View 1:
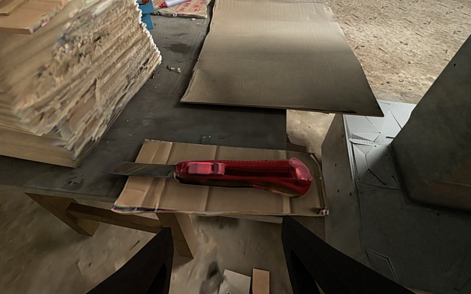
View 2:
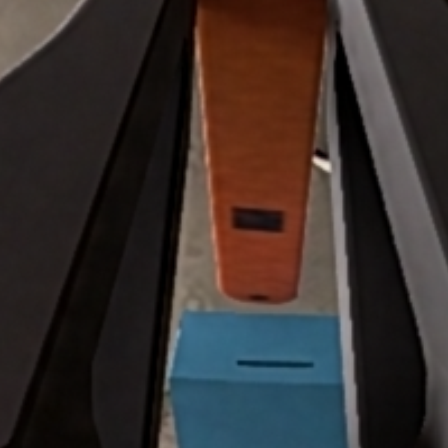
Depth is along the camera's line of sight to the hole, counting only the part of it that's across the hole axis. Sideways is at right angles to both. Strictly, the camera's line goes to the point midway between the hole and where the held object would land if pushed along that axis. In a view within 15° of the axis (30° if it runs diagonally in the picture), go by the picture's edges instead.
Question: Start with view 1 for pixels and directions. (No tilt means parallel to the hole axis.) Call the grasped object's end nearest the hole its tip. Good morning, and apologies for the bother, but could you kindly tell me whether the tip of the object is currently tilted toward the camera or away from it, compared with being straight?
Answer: Away
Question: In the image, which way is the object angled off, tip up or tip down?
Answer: Tip down
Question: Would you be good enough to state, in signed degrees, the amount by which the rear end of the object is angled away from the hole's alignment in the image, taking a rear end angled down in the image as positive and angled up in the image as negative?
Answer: -31°
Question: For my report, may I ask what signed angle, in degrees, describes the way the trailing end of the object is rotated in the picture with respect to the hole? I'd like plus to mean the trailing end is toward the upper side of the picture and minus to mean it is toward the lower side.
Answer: +31°
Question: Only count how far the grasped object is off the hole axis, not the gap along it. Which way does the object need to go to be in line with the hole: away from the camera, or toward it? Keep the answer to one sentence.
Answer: It needs to go toward the camera.
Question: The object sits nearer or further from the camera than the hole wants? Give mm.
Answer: Further, 2.4 mm.
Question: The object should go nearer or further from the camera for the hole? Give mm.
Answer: Nearer, 2.4 mm.
